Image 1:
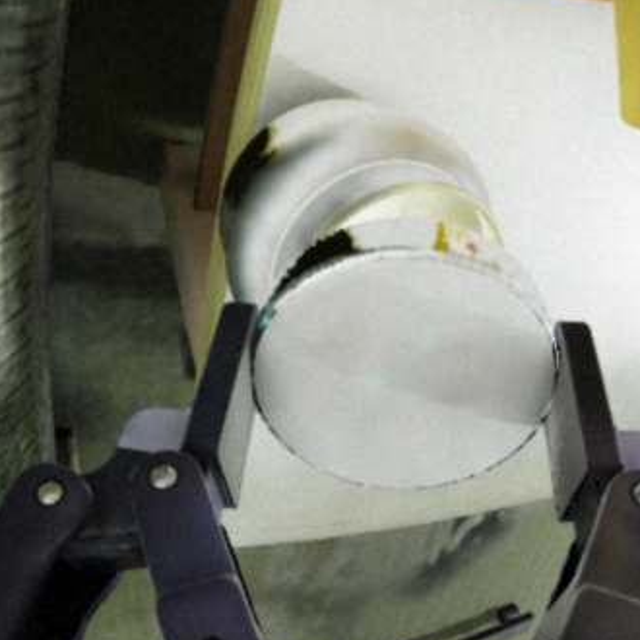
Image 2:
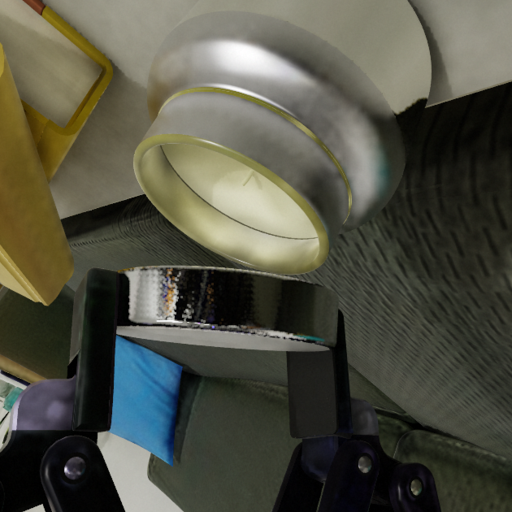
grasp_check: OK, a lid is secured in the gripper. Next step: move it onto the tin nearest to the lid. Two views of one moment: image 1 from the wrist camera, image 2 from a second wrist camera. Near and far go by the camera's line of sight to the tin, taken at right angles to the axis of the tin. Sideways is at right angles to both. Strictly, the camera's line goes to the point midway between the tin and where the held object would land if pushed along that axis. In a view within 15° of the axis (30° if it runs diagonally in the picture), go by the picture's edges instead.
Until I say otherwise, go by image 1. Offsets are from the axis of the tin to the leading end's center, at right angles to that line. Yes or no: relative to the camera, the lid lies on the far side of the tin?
No
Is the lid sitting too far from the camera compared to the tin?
No
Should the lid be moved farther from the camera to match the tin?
Yes
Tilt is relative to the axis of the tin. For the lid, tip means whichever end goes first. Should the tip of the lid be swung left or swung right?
It should be swung left.
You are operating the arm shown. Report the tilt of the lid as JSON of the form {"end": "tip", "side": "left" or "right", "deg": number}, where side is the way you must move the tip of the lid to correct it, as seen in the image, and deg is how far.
{"end": "tip", "side": "left", "deg": 20.6}
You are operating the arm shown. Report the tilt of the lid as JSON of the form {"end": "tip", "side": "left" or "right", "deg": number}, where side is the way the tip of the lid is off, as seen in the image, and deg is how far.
{"end": "tip", "side": "right", "deg": 20.6}
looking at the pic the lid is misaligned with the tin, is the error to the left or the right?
to the left
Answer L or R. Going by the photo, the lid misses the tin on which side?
L
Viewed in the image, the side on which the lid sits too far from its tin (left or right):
Left
